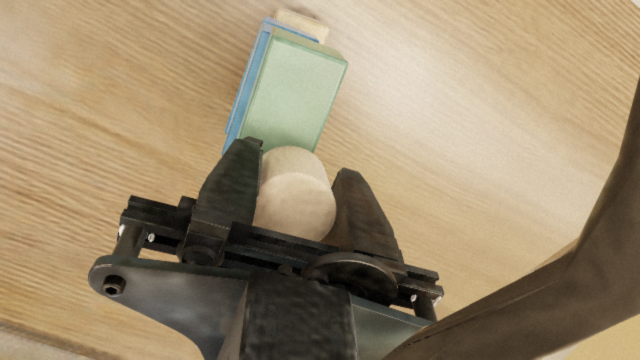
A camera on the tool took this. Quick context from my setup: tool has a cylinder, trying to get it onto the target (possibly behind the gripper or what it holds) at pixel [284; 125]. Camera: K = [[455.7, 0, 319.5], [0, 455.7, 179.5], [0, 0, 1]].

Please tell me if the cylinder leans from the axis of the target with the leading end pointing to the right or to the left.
Left
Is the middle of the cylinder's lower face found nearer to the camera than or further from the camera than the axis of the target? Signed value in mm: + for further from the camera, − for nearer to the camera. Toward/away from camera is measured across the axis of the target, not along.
22.9
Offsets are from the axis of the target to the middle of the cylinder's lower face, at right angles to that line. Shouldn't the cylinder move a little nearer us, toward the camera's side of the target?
Yes
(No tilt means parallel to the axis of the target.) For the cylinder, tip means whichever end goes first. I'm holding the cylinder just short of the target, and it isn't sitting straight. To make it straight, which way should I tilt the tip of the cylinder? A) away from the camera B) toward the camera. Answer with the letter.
B
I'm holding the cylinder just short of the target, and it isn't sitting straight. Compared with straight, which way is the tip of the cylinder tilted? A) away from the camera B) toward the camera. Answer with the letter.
A
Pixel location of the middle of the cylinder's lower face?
(288, 180)
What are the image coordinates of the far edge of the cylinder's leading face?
(291, 215)
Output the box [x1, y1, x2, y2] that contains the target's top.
[224, 33, 350, 202]
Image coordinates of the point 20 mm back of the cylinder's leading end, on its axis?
(291, 200)
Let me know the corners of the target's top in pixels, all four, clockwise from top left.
(272, 33), (350, 63), (294, 202), (224, 182)
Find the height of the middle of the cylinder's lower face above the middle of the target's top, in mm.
1.8
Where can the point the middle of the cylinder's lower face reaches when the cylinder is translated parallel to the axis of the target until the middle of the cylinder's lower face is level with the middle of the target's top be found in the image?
(288, 179)
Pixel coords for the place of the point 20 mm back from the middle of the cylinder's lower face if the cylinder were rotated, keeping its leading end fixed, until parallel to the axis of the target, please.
(290, 203)
